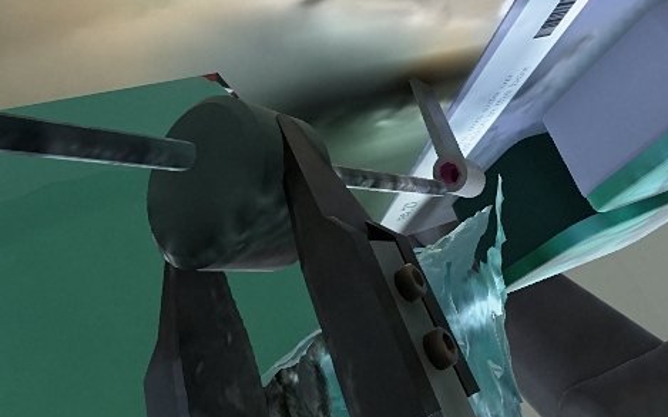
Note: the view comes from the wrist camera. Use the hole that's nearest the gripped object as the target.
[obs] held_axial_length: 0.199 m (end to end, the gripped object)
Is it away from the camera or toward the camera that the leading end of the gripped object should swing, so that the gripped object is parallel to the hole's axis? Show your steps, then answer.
If it were straight, the gripped object would be seen about 24° from end-on
It's seen about 25° from end-on
Its back end leans 25 - 24 = 1° away from the camera, so its leading end points toward the camera
Final answer: Away
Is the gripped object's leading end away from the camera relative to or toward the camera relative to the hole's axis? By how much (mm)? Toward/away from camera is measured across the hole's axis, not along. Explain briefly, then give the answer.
Leading end at (439, 188), hole at (449, 172)
Gap along the axis ≈ 12.2 mm
Pushed straight in, it lands at (451, 191)
Its miss has a component of 5.0 px toward the camera
Scale that way ≈ 2.23 px/mm
Offset = 5.0 / 2.23 = 2.2 mm
Final answer: Toward, 2.2 mm
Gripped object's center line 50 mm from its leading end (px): (377, 172)
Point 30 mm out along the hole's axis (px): (419, 163)
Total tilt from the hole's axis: 2°
